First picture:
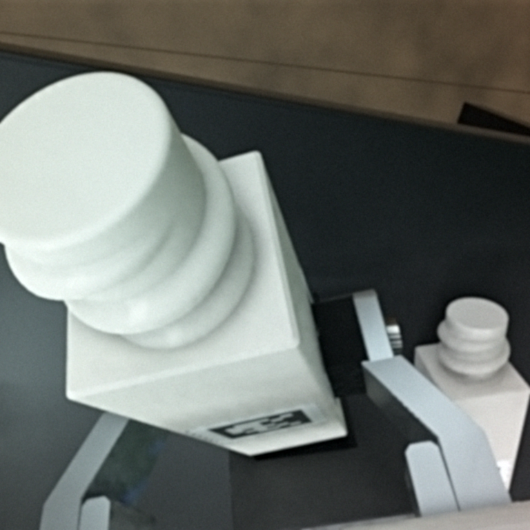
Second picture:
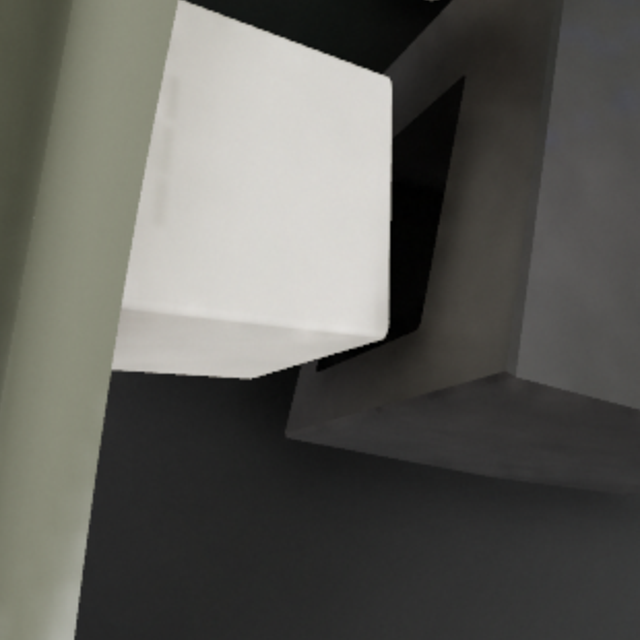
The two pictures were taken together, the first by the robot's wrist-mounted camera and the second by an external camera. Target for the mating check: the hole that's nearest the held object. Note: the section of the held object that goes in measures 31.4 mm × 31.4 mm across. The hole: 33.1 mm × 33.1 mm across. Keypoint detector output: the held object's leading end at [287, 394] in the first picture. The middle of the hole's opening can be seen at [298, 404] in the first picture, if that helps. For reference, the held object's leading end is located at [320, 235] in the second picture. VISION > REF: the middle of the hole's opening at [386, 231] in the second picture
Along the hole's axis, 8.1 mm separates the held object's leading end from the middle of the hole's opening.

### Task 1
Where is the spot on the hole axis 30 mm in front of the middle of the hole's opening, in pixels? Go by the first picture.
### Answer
[298, 363]

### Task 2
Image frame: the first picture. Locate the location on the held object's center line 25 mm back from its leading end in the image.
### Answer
[272, 377]

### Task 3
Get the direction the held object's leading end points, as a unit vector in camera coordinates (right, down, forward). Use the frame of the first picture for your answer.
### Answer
[0.21, 0.42, 0.88]

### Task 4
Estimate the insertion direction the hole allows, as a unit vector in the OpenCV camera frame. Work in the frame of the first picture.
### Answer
[0.05, 0.62, 0.79]

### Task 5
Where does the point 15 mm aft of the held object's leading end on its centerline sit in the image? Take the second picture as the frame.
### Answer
[201, 211]

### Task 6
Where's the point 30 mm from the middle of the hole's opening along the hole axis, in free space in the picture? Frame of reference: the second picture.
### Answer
[144, 149]

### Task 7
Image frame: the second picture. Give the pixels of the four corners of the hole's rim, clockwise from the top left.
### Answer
[364, 163], [466, 72], [419, 329], [315, 373]

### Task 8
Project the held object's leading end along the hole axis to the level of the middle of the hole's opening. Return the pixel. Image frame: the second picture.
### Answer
[380, 254]

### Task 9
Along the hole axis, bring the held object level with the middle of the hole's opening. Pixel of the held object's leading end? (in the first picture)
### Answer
[288, 404]

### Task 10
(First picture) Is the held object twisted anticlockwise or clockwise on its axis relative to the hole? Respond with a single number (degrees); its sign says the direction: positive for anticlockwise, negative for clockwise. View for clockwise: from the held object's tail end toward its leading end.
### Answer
2

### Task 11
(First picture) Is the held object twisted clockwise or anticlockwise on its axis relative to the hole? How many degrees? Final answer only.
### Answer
2° anticlockwise

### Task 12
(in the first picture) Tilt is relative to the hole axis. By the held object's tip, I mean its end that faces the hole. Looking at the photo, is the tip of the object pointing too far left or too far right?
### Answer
It's pointing too far right.

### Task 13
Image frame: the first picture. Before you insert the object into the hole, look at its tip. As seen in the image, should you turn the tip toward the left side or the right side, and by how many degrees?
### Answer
The left side, 9 degrees

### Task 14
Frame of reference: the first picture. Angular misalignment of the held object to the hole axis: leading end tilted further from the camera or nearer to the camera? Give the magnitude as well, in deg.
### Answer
13° further

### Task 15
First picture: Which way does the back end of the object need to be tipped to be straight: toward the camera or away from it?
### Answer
The back end needs to be tipped away from the camera.
